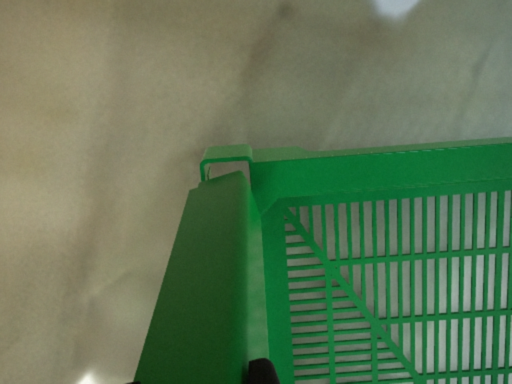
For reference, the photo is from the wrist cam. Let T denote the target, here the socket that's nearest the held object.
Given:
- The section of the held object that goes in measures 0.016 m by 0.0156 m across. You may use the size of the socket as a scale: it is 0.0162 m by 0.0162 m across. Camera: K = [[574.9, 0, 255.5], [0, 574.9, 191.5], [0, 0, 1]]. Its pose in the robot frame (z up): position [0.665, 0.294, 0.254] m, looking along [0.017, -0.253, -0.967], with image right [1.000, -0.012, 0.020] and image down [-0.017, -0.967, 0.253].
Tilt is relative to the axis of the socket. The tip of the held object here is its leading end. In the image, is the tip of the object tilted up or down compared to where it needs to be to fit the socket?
up
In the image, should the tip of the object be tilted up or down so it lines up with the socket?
down
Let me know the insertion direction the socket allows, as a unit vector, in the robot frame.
[0.00, 0.00, -1.00]
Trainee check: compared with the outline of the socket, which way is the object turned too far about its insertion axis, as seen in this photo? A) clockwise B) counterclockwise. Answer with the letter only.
B
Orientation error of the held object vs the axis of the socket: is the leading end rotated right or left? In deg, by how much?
0°
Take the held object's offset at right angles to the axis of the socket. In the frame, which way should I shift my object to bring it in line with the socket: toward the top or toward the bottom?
top
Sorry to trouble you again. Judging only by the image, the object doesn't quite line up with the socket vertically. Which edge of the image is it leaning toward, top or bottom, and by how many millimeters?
Bottom, 3 mm
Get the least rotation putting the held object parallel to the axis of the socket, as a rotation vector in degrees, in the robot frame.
[-4, 0, 0]
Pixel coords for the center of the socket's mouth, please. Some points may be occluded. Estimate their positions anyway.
x=228, y=183
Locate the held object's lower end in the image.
x=227, y=196
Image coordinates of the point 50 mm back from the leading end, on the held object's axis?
x=221, y=259
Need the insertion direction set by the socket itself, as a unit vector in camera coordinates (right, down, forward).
[-0.02, -0.25, 0.97]
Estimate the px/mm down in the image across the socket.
2.7
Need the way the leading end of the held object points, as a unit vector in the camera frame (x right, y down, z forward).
[-0.01, -0.33, 0.95]
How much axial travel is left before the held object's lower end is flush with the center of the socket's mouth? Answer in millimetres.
Unclear when looking along the axis: probably 0 to 22 mm. A look from the side would help.
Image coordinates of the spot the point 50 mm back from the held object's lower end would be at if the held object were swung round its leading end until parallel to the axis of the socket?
x=222, y=245
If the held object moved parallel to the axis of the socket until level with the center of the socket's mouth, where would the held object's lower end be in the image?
x=228, y=190
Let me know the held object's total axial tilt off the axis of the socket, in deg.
4°
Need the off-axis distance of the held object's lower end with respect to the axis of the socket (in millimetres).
3 mm
